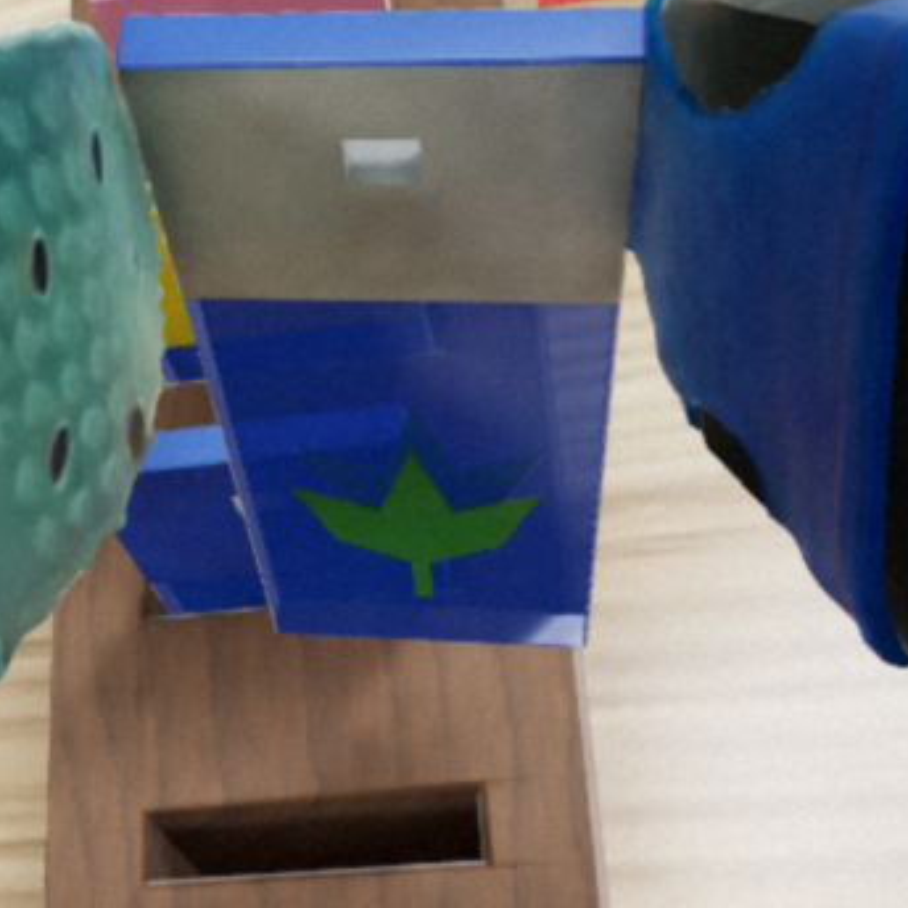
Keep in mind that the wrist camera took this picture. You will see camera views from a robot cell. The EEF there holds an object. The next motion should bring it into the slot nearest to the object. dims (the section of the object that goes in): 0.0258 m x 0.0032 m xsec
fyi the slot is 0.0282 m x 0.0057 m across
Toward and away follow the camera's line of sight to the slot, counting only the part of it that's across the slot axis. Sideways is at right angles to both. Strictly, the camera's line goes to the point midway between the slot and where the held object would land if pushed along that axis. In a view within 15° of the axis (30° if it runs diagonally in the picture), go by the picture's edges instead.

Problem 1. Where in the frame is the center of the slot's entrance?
(308, 835)

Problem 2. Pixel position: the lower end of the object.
(429, 624)

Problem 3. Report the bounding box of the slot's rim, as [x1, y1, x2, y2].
[140, 785, 486, 885]

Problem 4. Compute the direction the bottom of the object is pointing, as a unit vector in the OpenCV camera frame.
[0.16, 0.47, 0.87]

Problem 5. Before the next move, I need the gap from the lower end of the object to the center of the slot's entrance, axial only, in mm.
4 mm

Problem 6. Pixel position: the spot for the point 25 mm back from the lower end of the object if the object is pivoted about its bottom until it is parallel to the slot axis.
(387, 499)

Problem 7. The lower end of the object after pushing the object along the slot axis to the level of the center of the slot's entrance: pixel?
(435, 641)

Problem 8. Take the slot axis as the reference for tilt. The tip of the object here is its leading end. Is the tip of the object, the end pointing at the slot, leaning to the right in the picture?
No

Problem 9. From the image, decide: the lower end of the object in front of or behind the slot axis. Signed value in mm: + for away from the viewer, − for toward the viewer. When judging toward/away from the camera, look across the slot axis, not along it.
11

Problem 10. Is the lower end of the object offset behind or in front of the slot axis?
Behind

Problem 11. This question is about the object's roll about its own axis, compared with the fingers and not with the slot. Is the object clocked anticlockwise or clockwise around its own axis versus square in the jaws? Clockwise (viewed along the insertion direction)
Clockwise

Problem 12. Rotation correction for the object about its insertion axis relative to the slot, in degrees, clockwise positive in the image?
-6

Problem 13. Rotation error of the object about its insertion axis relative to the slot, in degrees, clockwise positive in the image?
+6

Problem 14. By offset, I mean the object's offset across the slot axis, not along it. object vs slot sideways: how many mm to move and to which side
17 mm, left

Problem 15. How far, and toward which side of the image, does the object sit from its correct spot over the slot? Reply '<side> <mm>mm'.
right 17mm
